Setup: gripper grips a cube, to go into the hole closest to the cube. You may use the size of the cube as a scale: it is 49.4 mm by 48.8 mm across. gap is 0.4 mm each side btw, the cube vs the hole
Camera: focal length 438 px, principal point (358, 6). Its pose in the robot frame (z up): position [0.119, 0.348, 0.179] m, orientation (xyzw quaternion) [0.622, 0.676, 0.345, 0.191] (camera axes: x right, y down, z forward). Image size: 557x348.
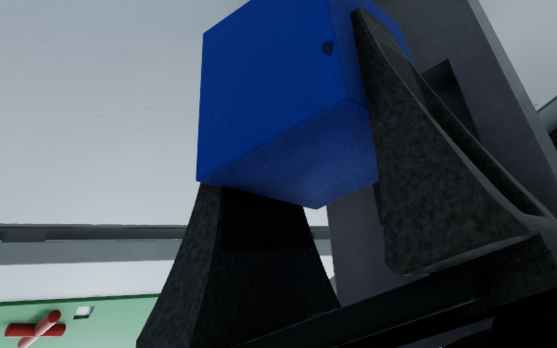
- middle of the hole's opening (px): (415, 138)
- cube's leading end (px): (361, 113)
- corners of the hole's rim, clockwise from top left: (358, 111), (447, 58), (494, 174), (380, 226)
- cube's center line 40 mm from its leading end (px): (283, 71)
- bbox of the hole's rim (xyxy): [358, 58, 494, 226]
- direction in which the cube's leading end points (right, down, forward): [0.56, 0.47, 0.68]
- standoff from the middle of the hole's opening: 34.5 mm
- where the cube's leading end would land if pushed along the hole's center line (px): (415, 139)
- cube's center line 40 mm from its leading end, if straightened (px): (276, 70)
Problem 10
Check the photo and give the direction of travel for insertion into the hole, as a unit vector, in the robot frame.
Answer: [0.66, 0.75, 0.00]
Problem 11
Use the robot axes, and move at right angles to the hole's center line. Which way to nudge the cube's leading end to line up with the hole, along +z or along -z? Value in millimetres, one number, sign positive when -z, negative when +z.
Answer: 0.5
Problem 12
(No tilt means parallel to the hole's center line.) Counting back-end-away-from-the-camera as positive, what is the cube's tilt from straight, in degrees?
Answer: -4.6 degrees
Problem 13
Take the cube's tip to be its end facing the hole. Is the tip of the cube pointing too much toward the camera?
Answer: No
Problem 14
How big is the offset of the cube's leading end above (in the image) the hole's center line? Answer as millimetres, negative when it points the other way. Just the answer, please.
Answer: -0.6
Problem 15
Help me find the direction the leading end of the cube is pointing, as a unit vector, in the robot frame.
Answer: [0.71, 0.70, -0.04]
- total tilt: 4.7°
